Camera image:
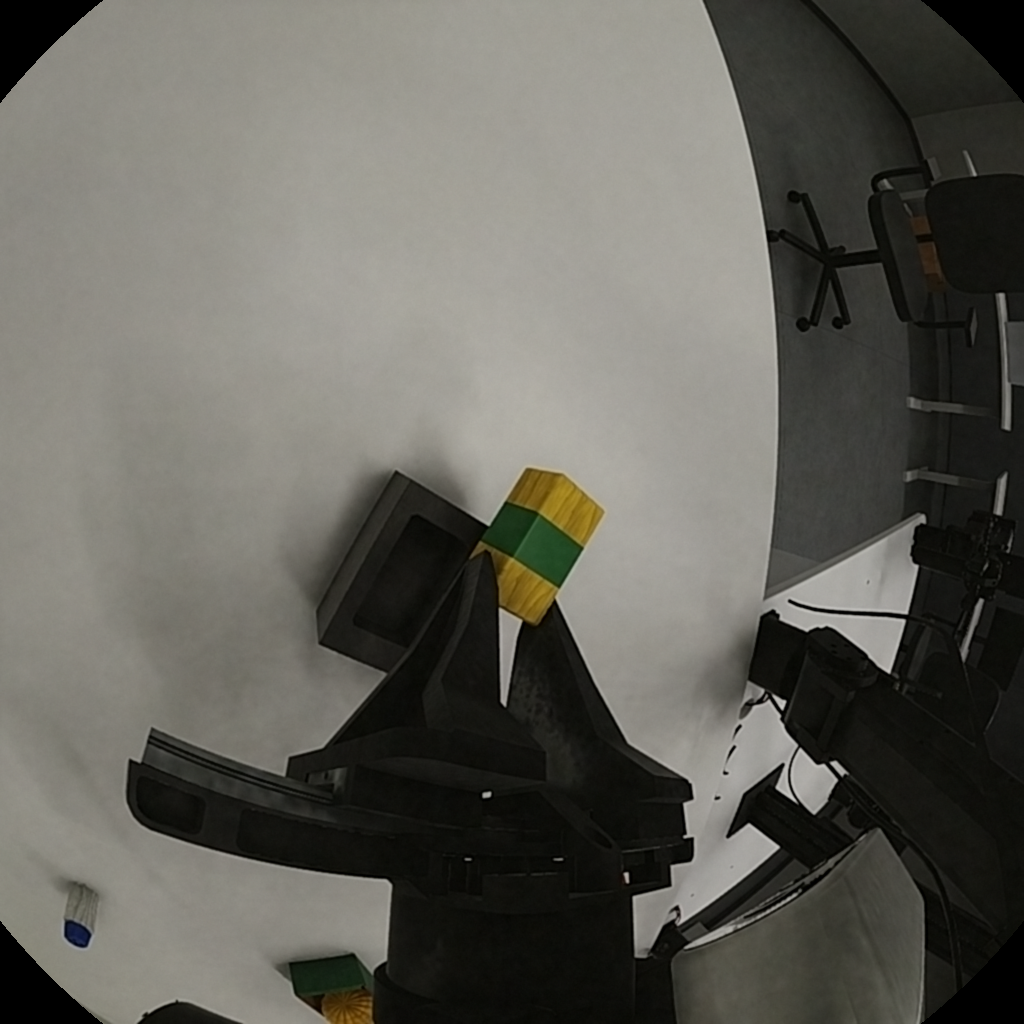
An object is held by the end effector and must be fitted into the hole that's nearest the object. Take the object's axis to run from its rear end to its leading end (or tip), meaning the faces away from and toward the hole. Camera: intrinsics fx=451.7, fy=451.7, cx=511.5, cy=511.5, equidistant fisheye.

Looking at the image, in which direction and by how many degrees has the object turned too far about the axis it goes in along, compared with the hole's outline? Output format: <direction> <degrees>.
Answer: clockwise 3

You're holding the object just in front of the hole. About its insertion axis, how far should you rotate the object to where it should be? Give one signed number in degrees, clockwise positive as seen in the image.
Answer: -3°

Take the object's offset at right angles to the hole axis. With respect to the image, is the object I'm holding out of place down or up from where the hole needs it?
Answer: up

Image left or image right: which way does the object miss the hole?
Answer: Image right

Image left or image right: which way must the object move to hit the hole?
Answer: Image left

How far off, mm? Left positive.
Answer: -36.4 mm

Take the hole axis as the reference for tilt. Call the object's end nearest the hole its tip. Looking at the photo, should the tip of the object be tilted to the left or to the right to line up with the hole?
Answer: To the right.

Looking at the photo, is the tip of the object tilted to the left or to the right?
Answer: To the left.
